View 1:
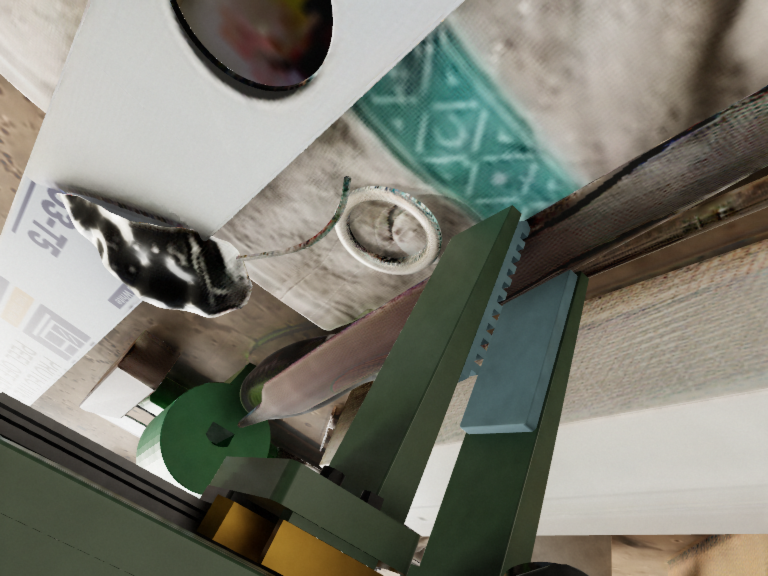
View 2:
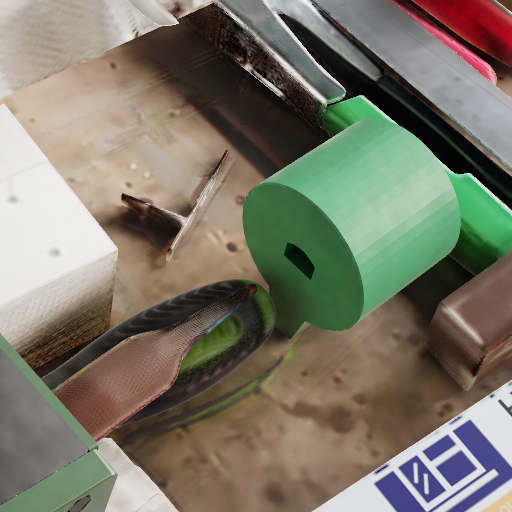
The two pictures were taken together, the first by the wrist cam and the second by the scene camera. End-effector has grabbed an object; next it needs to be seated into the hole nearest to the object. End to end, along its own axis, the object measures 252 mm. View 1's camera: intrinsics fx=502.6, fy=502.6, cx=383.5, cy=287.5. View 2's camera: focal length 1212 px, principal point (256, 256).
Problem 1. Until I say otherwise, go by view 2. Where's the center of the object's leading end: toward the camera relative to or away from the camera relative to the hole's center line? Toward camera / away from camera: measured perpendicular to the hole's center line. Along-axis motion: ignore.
away

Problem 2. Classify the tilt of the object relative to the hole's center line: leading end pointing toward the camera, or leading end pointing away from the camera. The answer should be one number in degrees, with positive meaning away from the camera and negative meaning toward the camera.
-2

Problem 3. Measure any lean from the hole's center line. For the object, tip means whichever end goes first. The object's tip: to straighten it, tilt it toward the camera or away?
Away, by 2°.
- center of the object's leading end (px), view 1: (240, 425)
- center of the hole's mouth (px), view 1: (219, 436)
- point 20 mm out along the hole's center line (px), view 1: (233, 428)
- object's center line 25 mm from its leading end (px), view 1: (261, 413)
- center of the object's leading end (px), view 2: (254, 286)
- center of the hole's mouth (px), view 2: (299, 259)
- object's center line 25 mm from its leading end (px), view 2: (199, 324)
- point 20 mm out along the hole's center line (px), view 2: (258, 287)
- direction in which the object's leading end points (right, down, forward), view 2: [0.74, -0.49, 0.46]
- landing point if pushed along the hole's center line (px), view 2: (292, 260)
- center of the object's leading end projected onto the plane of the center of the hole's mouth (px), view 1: (227, 432)

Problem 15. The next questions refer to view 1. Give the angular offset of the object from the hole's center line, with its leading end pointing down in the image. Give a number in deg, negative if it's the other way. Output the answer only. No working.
0

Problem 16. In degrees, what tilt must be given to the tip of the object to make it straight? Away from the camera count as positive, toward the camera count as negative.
+2°
